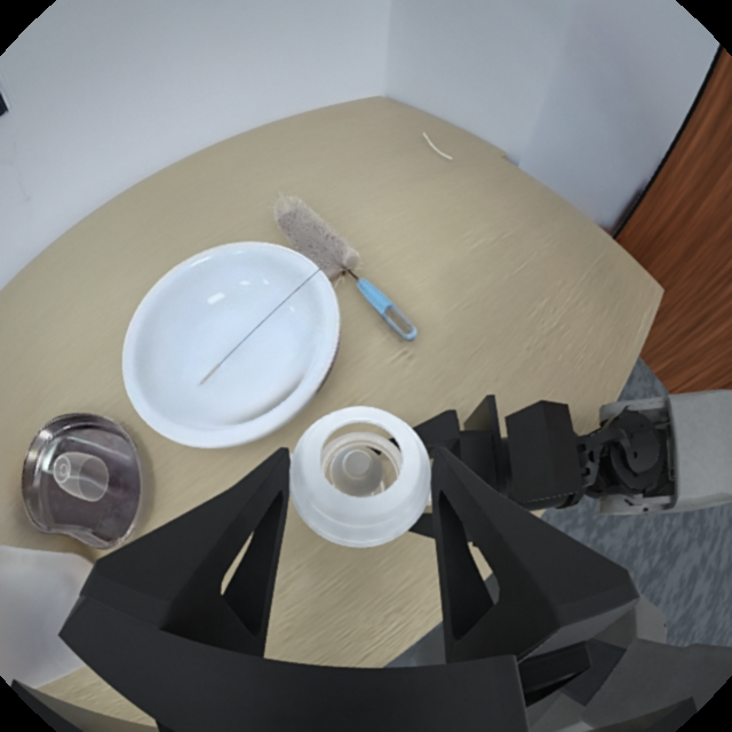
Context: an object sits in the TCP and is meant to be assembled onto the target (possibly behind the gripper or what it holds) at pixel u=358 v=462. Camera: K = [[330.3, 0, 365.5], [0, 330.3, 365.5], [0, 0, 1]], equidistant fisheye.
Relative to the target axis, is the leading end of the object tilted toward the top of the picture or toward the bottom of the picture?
Down

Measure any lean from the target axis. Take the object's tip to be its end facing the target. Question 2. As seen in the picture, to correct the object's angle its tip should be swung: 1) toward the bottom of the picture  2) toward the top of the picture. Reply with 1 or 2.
2

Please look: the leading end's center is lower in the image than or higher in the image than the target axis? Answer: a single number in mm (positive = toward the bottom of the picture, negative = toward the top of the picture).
7.4

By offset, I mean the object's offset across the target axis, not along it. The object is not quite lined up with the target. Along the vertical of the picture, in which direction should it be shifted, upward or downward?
Upward

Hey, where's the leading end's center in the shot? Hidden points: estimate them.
(360, 477)

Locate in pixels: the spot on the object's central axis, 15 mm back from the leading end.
(361, 465)

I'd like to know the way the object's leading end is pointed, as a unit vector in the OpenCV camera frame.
[-0.04, 0.57, 0.82]

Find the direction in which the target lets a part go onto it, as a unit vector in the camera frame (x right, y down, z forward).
[-0.04, 0.44, 0.90]

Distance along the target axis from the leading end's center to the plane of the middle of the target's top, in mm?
Can't tell exactly when looking along the axis: roughly 0 to 14 mm. A side view would help.

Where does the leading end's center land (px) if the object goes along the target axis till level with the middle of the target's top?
(359, 480)
